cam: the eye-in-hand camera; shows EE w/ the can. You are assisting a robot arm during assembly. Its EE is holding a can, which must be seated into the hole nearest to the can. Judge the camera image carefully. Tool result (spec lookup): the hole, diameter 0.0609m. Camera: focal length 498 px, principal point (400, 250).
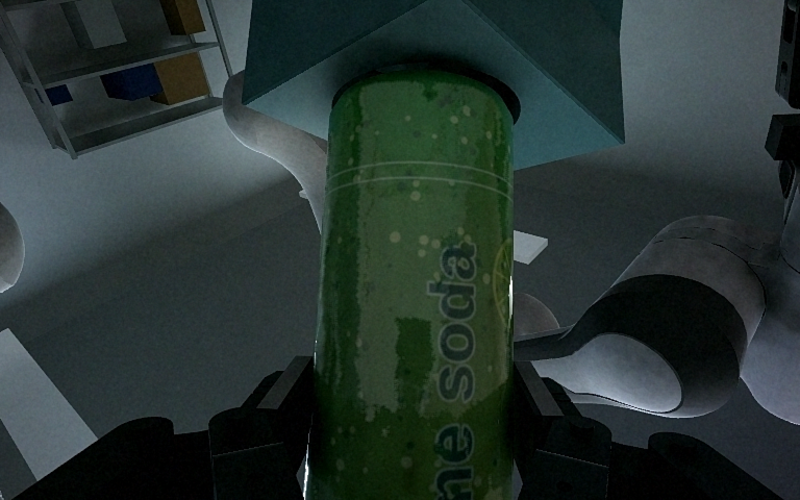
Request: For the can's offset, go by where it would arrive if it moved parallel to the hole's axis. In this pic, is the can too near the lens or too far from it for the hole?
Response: Too near
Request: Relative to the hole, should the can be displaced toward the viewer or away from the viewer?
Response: Away from the viewer
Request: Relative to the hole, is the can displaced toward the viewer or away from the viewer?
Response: Toward the viewer
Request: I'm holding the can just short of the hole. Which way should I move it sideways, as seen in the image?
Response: Right.
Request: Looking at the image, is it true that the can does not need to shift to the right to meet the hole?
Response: No
